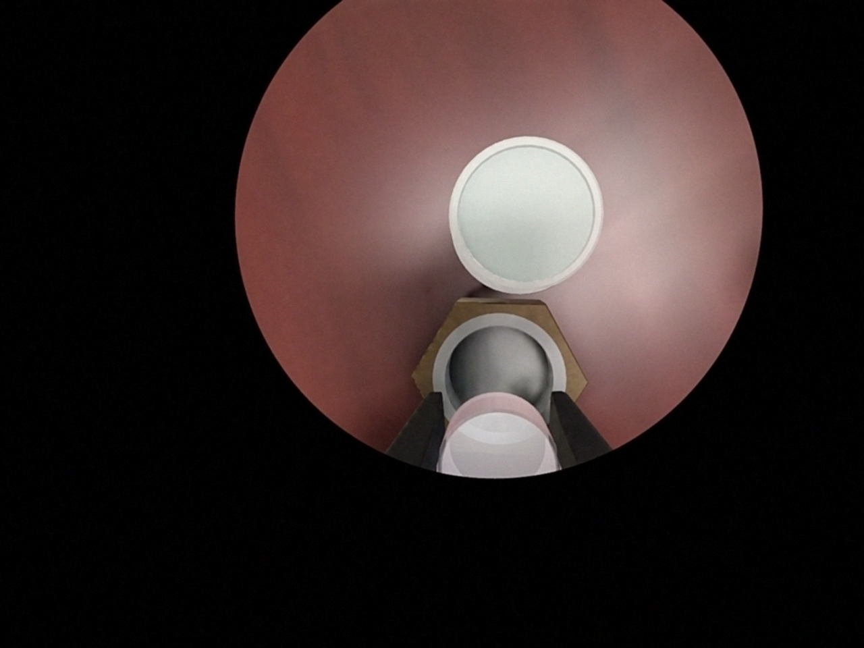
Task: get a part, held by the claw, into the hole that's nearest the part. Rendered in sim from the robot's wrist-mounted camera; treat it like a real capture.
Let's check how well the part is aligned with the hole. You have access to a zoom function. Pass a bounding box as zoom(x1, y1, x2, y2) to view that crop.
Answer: zoom(230, 230, 630, 630)
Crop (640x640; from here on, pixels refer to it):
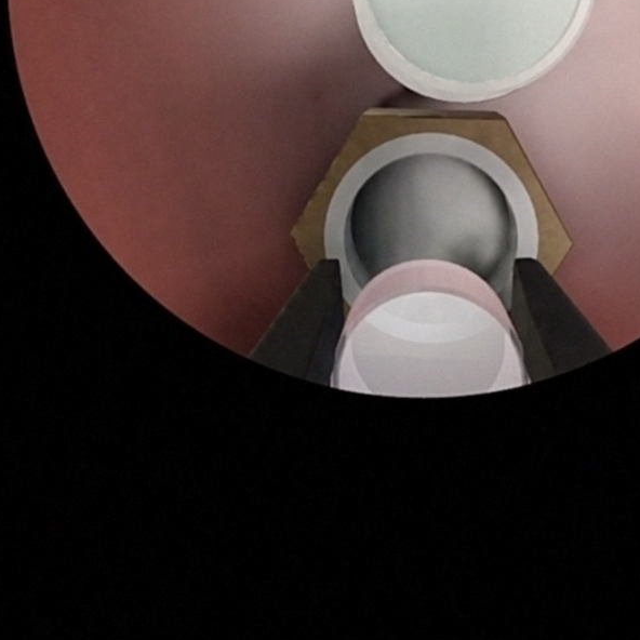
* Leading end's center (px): x=427, y=342
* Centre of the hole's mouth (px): x=430, y=239
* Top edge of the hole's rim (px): x=430, y=152
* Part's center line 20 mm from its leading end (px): x=429, y=376
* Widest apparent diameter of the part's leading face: 168 px
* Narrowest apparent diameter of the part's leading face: 164 px
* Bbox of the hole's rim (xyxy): [343, 152, 518, 324]
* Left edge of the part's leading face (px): x=344, y=339
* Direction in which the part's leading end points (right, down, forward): [0.09, -0.03, 1.00]
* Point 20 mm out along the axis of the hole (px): x=430, y=264
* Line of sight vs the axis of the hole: 10°
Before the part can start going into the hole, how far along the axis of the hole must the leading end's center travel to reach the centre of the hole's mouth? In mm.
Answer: Unclear when looking along the axis: probably 0 to 12 mm. A look from the side would settle it.
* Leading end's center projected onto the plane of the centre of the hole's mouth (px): x=427, y=325
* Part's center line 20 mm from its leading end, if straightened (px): x=427, y=384
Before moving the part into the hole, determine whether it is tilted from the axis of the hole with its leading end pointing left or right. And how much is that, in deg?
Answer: Left, 1°
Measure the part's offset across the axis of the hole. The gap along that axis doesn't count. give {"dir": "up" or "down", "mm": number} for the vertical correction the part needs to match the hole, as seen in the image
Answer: {"dir": "up", "mm": 14.0}
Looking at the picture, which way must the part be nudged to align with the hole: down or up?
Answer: Up
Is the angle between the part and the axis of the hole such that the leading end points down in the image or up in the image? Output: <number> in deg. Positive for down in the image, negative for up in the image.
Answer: 3
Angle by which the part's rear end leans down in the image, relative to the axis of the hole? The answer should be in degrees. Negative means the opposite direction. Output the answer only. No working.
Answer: -3
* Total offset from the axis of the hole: 14.0 mm
